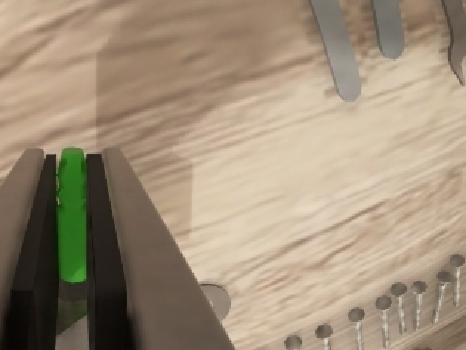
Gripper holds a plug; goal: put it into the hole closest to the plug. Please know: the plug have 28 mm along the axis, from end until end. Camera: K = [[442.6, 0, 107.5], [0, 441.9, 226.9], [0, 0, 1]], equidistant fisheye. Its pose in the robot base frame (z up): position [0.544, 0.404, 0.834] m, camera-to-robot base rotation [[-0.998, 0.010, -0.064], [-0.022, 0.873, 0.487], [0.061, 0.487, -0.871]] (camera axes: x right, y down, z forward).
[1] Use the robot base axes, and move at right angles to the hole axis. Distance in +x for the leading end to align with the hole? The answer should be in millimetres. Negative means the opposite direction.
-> 0.4

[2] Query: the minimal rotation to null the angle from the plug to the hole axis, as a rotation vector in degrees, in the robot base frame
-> [1, 0, 4]

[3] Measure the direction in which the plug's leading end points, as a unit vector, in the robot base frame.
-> [0.00, 1.00, -0.02]

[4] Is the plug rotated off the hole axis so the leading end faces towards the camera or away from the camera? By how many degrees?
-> 1.2 degrees away

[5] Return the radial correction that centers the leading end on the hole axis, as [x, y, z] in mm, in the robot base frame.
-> [0.4, 0.0, 0.1]

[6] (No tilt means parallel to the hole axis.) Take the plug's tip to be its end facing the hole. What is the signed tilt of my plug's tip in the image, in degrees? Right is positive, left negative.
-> -4.0°

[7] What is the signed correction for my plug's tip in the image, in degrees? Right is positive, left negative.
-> 4.0°

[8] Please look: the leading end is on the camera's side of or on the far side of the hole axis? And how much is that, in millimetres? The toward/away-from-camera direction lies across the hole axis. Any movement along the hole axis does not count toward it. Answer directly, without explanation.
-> 0.1 mm to the far side

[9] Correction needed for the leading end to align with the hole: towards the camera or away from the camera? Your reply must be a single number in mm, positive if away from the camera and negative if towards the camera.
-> -0.1

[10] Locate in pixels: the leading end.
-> (74, 273)

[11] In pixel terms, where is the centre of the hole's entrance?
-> (74, 289)

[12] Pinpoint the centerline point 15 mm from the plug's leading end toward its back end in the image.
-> (73, 212)

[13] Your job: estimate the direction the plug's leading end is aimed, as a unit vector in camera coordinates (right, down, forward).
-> [-0.03, 0.87, 0.50]

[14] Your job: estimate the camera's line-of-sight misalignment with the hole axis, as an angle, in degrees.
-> 53.0

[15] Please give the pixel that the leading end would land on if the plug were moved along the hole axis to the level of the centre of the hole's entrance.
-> (75, 288)
